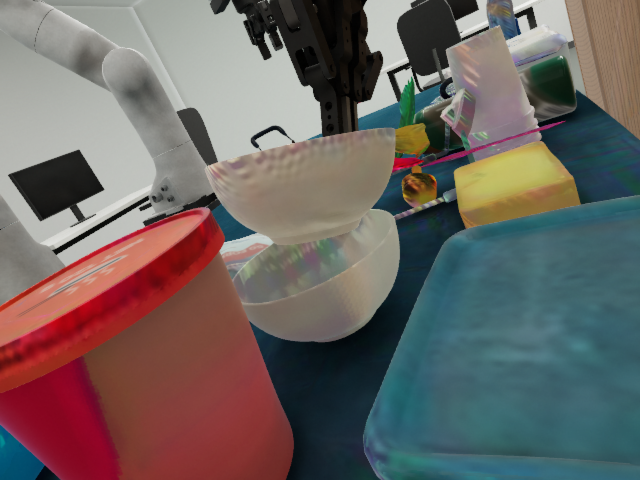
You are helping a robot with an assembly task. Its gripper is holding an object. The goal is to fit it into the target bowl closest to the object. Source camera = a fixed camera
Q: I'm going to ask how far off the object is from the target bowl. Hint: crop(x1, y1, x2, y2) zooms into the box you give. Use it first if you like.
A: crop(180, 70, 490, 380)
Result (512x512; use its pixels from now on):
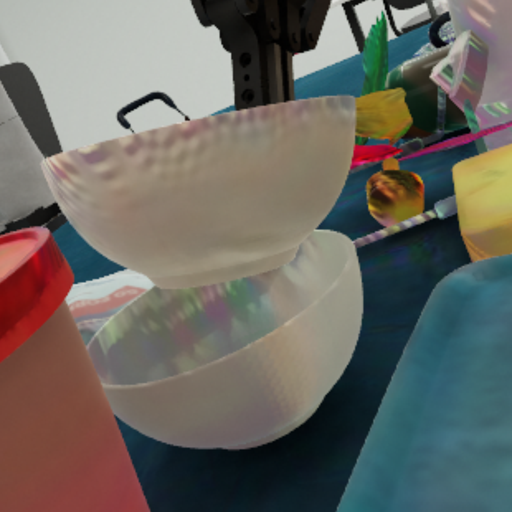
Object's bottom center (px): (225, 272)
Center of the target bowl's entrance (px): (211, 300)
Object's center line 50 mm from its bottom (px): (196, 148)
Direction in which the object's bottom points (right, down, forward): [0.22, 0.96, 0.14]
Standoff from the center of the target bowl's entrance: 9.4 mm
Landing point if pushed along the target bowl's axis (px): (235, 292)
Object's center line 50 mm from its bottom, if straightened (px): (170, 158)
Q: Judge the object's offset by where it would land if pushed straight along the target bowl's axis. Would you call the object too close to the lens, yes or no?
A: Yes
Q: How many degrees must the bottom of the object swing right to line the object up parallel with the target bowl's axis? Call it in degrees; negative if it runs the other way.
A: 13
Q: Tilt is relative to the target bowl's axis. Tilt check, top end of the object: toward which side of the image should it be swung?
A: Left
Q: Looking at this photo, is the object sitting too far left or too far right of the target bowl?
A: It's sitting too far right.
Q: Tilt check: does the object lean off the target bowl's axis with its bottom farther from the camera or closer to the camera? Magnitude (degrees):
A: Closer, 10 degrees
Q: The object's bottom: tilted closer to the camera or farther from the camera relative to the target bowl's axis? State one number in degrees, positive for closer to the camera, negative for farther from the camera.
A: 10
